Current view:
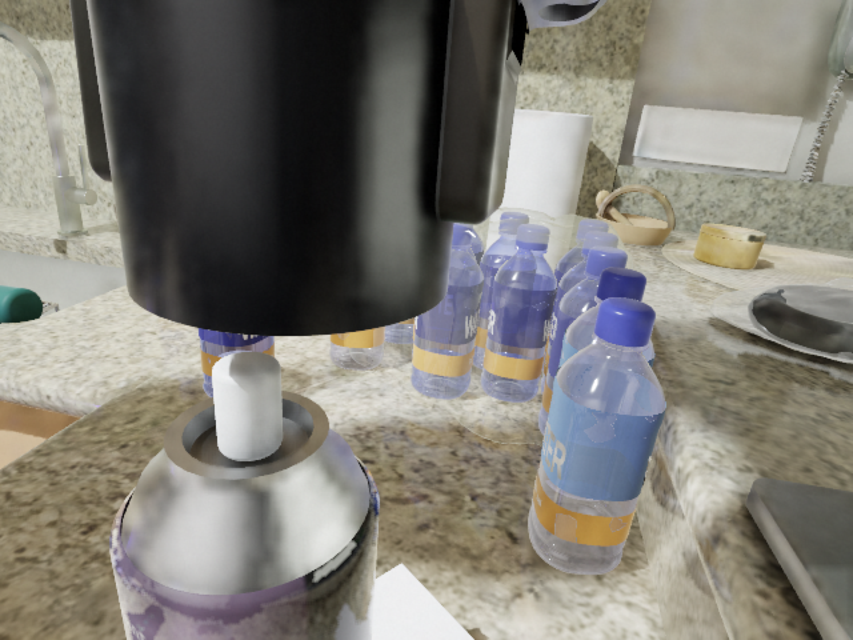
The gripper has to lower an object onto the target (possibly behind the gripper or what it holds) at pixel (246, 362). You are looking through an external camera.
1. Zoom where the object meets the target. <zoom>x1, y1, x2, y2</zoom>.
<zoom>60, 0, 590, 530</zoom>
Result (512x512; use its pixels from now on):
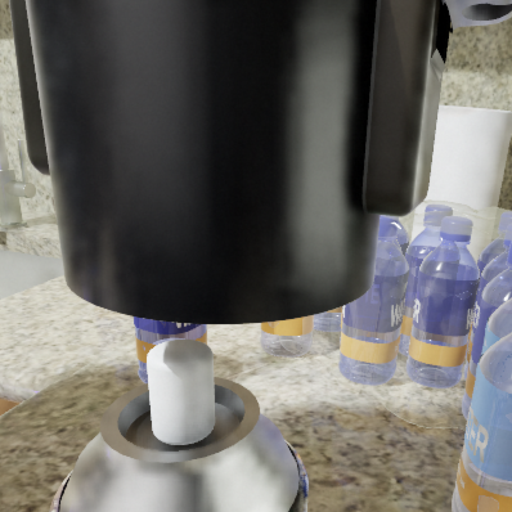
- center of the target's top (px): [180, 350]
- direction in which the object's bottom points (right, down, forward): [-0.08, 0.93, 0.37]
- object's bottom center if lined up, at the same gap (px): [175, 264]
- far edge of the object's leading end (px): [223, 233]
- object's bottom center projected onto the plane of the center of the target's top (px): [231, 352]
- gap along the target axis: 17.0 mm
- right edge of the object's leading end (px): [367, 266]
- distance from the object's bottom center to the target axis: 9.6 mm
